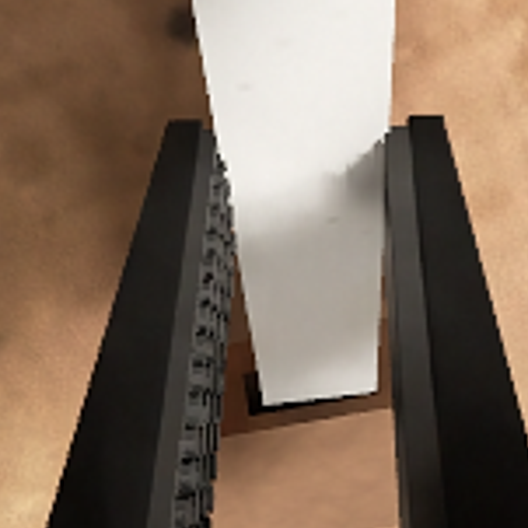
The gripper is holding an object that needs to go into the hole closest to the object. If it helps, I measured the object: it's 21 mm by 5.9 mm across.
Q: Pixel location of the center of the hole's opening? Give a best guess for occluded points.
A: (310, 383)
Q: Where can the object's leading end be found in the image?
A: (317, 383)
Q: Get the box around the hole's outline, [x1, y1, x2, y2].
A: [242, 351, 379, 416]
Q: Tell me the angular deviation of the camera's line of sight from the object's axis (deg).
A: 21°
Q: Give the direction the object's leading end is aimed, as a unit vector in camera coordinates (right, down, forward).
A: [0.07, 0.52, 0.85]
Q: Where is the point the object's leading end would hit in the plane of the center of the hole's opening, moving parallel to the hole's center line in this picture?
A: (318, 395)
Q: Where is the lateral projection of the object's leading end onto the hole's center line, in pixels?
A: (308, 371)
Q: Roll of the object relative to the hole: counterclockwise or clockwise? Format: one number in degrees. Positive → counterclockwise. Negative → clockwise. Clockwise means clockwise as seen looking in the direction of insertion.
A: -4
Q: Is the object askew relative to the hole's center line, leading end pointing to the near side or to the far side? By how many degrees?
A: far side, 13°
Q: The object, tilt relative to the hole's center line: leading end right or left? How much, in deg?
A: 0°
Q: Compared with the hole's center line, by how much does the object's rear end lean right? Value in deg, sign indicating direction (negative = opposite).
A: 0
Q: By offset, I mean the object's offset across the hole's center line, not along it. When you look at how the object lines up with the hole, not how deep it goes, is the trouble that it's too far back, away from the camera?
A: No
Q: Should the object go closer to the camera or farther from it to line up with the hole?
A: Farther
